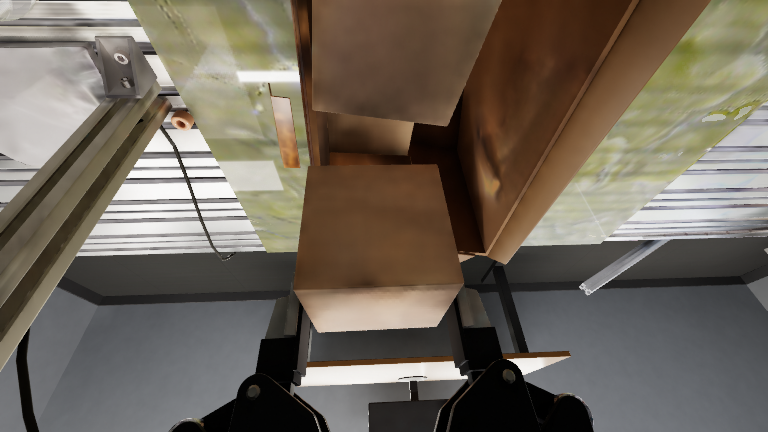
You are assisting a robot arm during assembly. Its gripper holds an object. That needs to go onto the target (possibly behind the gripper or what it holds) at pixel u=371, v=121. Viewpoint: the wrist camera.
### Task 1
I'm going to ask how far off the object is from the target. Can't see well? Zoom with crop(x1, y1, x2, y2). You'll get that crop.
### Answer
crop(140, 0, 550, 410)
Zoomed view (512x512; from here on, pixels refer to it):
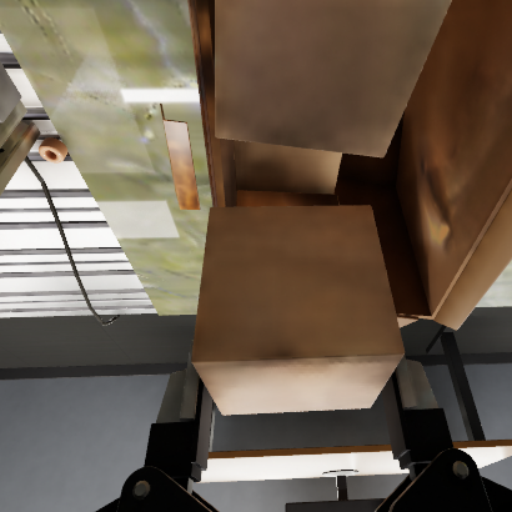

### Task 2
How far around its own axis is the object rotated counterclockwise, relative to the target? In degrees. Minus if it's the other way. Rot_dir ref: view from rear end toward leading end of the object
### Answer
3

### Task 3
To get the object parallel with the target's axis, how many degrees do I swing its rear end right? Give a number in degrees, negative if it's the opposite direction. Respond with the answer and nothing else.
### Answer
-1

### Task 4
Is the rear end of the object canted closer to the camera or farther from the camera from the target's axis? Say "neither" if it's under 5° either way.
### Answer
neither

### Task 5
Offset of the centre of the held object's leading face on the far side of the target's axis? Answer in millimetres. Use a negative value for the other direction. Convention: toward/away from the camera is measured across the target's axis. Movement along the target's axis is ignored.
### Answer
0.2

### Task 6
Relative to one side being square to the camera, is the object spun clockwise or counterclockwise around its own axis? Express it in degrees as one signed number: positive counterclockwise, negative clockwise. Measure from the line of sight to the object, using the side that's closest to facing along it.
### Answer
-2

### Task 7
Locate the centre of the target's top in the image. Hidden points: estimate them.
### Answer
(288, 151)

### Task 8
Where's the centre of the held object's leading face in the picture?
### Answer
(291, 252)

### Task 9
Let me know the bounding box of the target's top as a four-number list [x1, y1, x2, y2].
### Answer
[229, 97, 353, 193]

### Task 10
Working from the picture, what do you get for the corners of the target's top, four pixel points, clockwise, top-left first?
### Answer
(229, 97), (353, 105), (334, 193), (235, 189)

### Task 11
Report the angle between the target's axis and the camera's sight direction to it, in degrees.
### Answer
37

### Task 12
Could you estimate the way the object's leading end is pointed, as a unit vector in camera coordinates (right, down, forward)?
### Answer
[-0.06, -0.82, 0.57]

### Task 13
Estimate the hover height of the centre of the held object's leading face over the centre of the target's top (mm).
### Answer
65.9

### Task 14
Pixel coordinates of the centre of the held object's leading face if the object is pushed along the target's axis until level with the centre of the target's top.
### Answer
(288, 151)

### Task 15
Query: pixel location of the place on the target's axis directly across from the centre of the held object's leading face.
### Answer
(291, 252)
